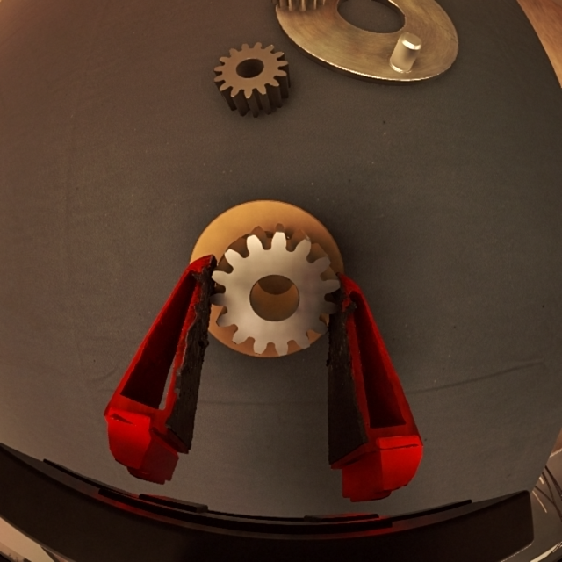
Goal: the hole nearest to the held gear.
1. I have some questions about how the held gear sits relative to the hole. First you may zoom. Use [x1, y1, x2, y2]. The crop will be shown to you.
[140, 170, 370, 400]
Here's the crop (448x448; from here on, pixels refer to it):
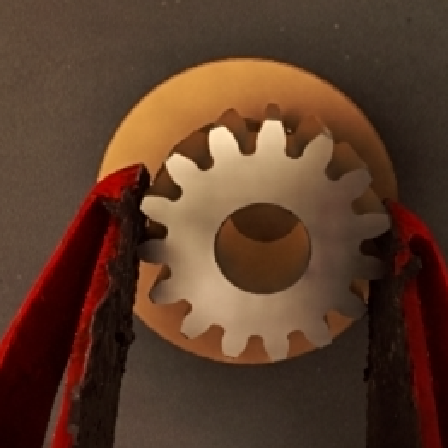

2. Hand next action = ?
Tilt the held gear's tail end 5 degrees to the left and 11 degrees toward the top of the picture, pivoting on its leading end. Move the held gear 6.3 mm to the left and 2.8 mm toward the bottom of the picture. Then guide it straight in.

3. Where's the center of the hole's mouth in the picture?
(241, 215)

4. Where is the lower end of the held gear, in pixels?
(265, 206)

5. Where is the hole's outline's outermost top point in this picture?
(240, 117)

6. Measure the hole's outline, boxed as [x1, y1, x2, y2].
[148, 119, 337, 309]

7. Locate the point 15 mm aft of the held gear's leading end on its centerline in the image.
(263, 229)

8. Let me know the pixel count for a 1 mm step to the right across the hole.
4.4

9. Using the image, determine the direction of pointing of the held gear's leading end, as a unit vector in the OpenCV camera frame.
[0.00, -0.29, 0.96]

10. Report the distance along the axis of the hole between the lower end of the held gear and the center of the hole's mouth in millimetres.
Can't tell exactly when looking along the axis: probably 0 to 13 mm. A look from the side would settle it.

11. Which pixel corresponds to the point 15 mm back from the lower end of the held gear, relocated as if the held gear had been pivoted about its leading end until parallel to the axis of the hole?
(256, 214)

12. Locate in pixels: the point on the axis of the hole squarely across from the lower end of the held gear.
(234, 220)

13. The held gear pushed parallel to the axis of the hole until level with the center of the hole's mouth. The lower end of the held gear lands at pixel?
(269, 203)
